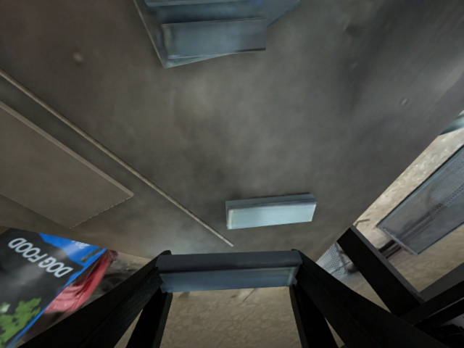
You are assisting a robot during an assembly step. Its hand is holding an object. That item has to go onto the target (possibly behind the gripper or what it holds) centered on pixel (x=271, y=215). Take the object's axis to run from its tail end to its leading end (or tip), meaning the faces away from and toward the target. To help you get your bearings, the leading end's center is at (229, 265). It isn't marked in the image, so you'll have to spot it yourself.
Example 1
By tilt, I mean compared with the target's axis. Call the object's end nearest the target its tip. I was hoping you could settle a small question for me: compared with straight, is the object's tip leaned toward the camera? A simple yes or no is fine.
No
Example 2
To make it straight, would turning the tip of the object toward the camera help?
Yes
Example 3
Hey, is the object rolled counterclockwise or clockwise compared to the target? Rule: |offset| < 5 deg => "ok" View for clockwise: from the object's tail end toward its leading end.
ok
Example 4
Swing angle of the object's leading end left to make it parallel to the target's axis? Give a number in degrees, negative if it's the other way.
4
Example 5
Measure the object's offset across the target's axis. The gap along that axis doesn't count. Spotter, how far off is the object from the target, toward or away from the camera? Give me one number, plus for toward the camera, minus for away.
+9.2 mm
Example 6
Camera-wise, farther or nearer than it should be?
Nearer
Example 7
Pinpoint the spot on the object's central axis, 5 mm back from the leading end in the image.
(229, 275)
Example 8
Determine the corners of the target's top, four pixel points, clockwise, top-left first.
(226, 207), (317, 199), (311, 222), (227, 231)
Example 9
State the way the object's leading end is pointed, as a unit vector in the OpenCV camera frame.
[-0.05, -0.48, 0.87]
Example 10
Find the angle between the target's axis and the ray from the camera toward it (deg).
47
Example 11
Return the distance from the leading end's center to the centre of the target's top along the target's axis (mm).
31.8
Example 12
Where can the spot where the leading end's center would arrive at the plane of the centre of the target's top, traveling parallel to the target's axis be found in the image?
(223, 218)
